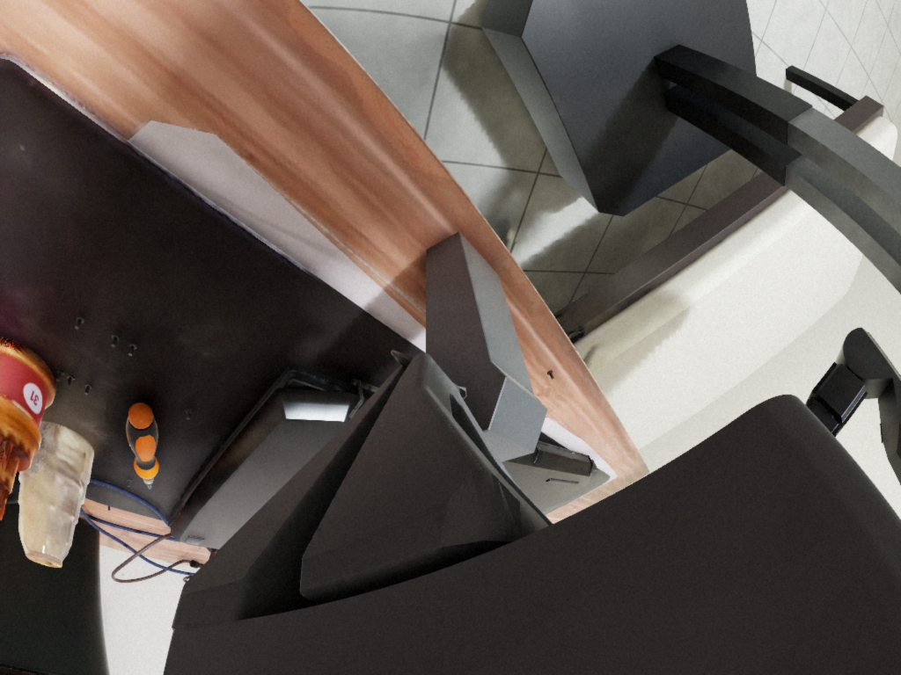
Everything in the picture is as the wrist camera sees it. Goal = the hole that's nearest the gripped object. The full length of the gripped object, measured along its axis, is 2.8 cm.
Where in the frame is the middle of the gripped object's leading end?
[453, 392]
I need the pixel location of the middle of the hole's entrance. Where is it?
[459, 394]
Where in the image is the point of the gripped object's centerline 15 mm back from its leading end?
[423, 372]
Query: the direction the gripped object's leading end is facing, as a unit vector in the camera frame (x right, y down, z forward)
[0.54, 0.45, 0.71]
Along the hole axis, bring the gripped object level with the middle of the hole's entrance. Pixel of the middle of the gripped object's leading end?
[464, 398]
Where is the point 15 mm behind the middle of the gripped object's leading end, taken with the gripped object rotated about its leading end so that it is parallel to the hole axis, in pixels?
[422, 373]
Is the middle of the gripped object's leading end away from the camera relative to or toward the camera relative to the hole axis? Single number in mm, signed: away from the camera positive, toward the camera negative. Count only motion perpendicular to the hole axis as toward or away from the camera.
-2.5
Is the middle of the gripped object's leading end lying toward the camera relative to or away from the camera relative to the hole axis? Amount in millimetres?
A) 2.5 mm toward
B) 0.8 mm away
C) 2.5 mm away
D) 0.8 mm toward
A
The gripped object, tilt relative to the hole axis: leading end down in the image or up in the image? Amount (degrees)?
Down, 1.5 degrees
